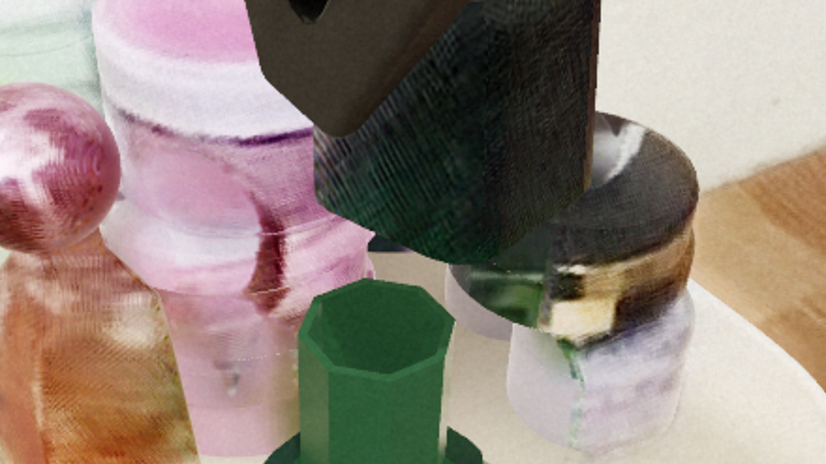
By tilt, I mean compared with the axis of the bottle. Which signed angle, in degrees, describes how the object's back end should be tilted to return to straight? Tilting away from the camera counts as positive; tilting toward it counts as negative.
-3°

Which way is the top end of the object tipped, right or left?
It's tipped left.

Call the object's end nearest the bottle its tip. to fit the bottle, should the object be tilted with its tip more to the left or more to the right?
left

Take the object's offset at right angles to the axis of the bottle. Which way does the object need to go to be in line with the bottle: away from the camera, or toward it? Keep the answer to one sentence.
It needs to go away from the camera.

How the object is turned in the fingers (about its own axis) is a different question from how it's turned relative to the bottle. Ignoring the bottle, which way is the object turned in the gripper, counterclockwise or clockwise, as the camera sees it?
It's turned counterclockwise in the gripper.

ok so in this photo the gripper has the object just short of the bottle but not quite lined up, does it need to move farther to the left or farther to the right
farther to the left
